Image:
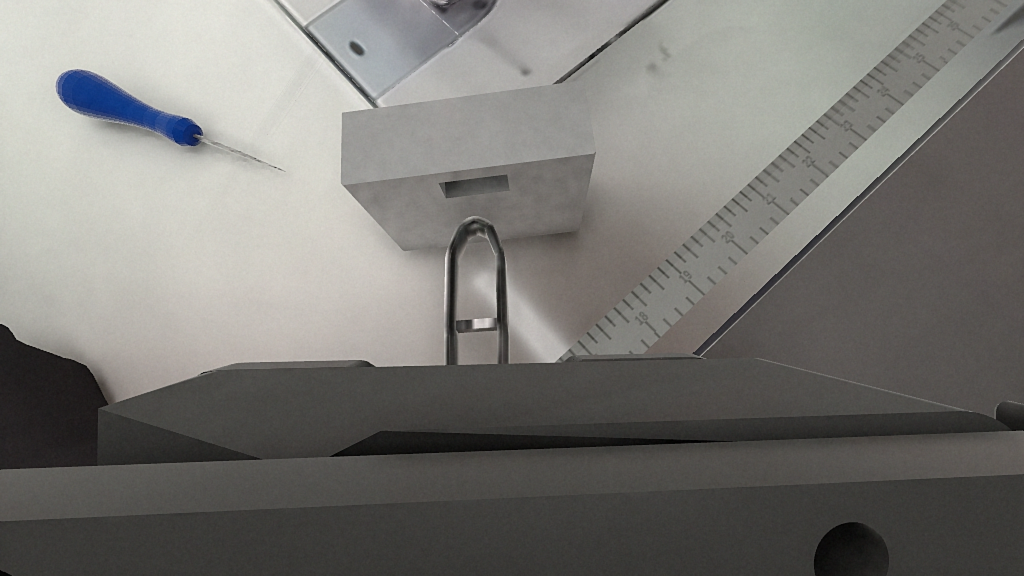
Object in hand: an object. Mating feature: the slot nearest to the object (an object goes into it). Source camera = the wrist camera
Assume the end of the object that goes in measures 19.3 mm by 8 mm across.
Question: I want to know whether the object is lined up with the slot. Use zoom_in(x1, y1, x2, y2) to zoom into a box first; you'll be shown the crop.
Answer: zoom_in(340, 80, 640, 380)
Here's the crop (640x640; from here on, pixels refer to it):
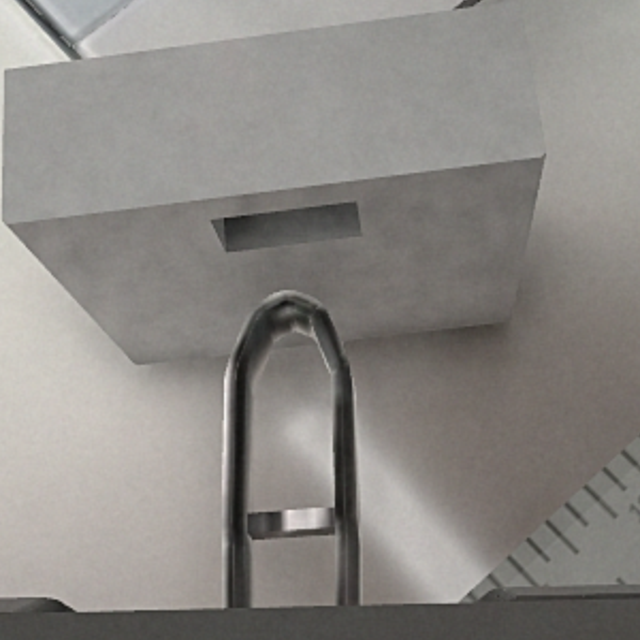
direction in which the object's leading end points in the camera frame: [-0.02, -0.93, 0.38]
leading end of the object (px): [291, 302]
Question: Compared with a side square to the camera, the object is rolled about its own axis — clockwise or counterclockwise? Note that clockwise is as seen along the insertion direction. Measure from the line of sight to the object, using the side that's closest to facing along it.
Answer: counterclockwise
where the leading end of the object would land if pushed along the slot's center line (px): [288, 265]
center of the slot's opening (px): [288, 228]
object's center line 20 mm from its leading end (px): [289, 415]
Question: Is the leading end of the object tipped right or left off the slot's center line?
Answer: right
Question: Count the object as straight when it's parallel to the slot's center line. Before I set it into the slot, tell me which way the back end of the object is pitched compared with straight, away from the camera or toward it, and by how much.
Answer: Toward the camera by 6°
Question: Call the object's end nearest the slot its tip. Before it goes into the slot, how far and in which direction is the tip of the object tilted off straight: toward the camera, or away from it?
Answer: 6° away from the camera
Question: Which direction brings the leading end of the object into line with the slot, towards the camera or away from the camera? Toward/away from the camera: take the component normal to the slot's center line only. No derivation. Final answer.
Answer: towards
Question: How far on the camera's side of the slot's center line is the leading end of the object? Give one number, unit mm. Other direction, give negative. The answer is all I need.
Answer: -12
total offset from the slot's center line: 12 mm
